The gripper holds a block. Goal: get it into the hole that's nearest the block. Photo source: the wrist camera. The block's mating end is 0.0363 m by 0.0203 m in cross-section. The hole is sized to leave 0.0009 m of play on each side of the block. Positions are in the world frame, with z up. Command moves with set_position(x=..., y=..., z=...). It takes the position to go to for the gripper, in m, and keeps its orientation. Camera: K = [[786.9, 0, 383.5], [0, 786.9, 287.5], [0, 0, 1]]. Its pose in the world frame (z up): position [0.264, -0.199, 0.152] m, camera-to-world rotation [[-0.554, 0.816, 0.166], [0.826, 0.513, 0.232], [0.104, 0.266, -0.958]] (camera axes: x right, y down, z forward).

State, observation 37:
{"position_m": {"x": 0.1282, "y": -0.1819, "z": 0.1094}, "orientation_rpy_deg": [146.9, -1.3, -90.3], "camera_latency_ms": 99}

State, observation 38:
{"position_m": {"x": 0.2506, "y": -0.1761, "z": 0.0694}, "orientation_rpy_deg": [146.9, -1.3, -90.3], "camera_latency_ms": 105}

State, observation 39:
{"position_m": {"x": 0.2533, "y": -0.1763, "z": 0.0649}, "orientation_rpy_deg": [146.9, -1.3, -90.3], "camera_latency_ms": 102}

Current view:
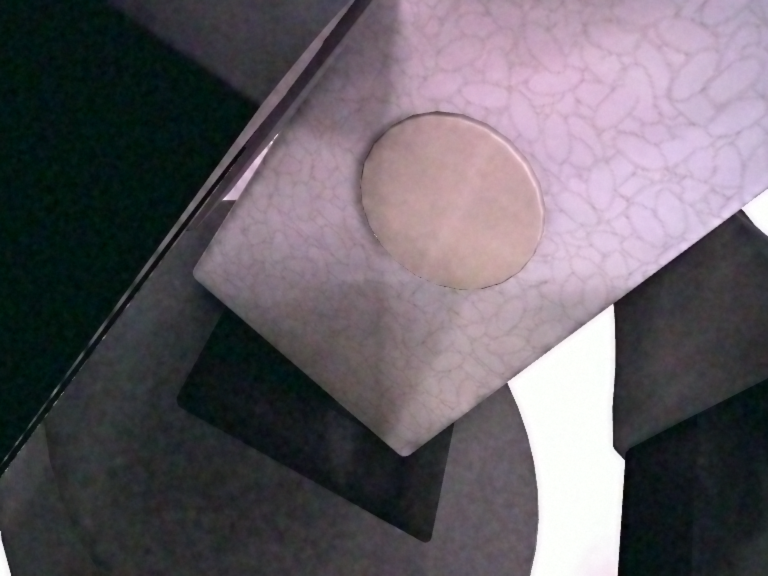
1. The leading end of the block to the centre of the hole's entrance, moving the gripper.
set_position(x=0.2626, y=-0.1708, z=0.0688)
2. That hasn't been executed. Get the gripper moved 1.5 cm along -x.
set_position(x=0.2383, y=-0.1763, z=0.0649)
